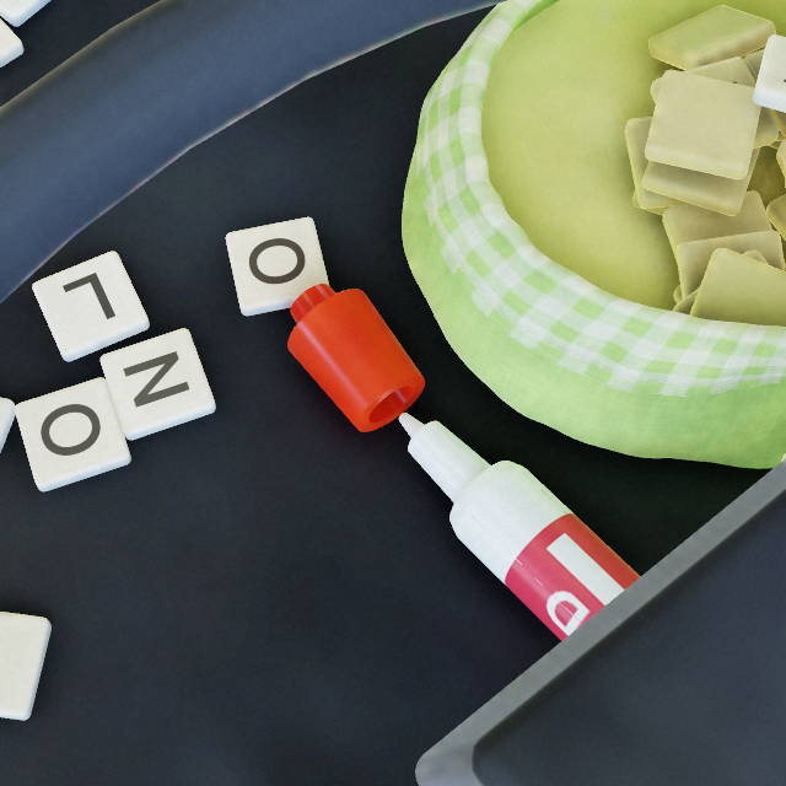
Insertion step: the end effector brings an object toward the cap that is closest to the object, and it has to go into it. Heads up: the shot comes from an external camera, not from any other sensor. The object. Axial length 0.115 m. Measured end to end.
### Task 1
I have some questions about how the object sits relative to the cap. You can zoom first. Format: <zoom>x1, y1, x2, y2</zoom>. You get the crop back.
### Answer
<zoom>330, 360, 520, 550</zoom>
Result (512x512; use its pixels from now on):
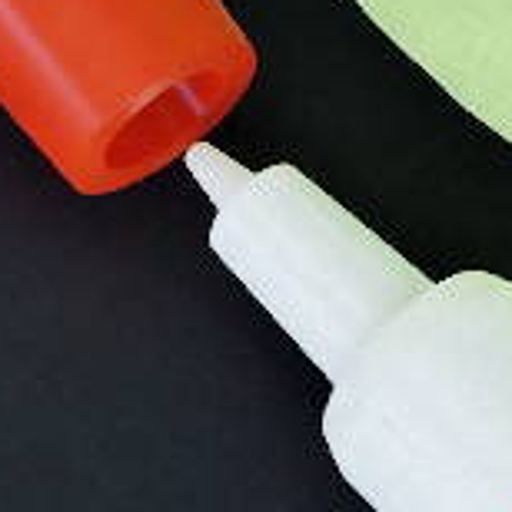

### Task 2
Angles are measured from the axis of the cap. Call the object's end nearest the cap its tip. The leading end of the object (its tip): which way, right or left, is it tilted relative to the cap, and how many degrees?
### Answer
Left, 7°

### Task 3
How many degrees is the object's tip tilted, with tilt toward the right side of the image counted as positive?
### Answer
-7°

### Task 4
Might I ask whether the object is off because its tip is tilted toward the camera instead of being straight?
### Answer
No

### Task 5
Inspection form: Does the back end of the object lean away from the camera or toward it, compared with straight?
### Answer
The back end leans 4° toward the camera.
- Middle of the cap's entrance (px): x=165, y=120
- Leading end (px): x=193, y=150
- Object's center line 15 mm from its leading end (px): x=336, y=287
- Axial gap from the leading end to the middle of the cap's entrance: 2.8 mm
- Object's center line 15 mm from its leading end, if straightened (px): x=318, y=309
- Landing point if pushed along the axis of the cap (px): x=170, y=121
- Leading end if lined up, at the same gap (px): x=188, y=149
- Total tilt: 8 degrees
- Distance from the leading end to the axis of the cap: 0.8 mm
